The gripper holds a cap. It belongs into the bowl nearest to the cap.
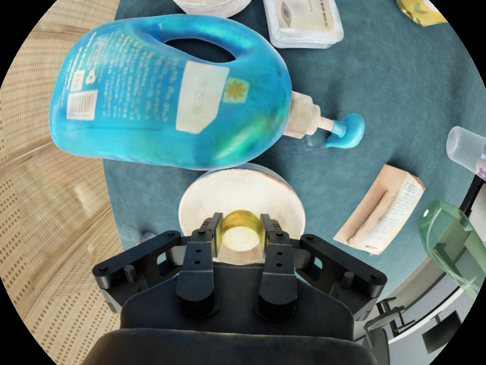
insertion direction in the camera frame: [0.08, -0.45, 0.89]
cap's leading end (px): [241, 224]
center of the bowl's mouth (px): [240, 229]
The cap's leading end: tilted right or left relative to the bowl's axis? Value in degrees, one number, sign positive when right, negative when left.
-4
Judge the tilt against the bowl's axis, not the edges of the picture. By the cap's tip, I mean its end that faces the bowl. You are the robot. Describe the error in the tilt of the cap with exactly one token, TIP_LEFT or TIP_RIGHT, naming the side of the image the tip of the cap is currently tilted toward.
TIP_LEFT
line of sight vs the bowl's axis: 42°
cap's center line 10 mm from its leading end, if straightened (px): [240, 232]
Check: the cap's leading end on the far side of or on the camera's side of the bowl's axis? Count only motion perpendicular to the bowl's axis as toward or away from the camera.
camera's side
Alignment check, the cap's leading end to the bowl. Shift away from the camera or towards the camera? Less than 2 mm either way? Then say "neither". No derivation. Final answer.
away
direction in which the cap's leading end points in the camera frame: [0.01, -0.46, 0.89]
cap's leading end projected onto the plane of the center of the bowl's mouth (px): [241, 223]
